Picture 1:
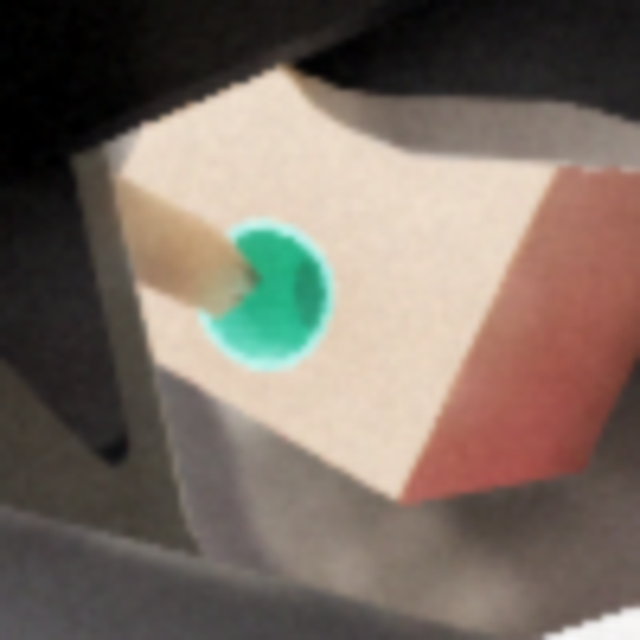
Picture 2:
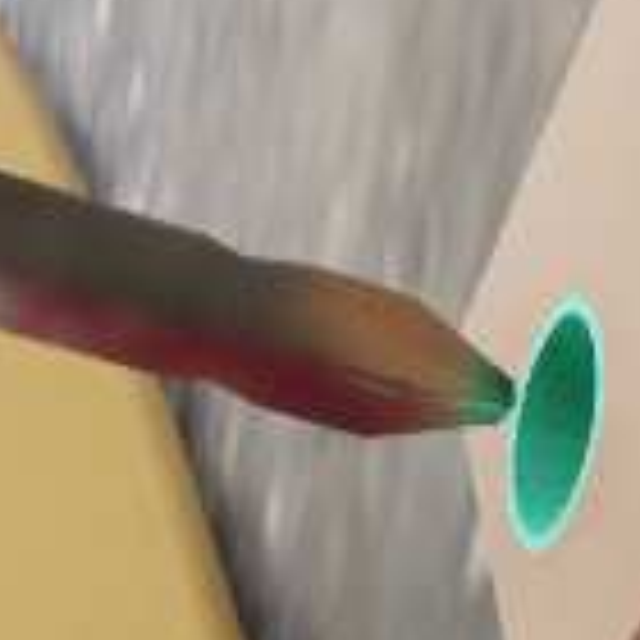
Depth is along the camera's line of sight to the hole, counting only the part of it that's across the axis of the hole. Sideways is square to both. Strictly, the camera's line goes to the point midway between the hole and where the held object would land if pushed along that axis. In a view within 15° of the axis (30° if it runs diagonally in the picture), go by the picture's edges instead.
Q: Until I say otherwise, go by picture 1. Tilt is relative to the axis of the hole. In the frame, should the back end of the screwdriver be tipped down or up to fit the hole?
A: down
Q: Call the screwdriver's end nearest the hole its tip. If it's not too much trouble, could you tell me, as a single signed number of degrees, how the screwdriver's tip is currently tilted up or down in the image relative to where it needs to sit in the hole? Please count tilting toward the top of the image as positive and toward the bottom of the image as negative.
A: -9°
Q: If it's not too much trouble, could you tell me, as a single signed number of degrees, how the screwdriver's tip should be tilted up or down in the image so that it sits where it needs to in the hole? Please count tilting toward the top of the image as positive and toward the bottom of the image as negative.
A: +9°
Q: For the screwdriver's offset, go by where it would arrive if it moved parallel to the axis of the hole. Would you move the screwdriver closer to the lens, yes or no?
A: Yes
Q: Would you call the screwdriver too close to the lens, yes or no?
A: No
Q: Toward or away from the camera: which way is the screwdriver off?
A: Away from the camera
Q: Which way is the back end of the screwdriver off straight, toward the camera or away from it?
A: Toward the camera, by 8°.
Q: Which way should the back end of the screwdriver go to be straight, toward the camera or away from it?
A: Away from the camera, by 8°.
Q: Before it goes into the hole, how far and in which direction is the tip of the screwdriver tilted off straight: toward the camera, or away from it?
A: 8° away from the camera
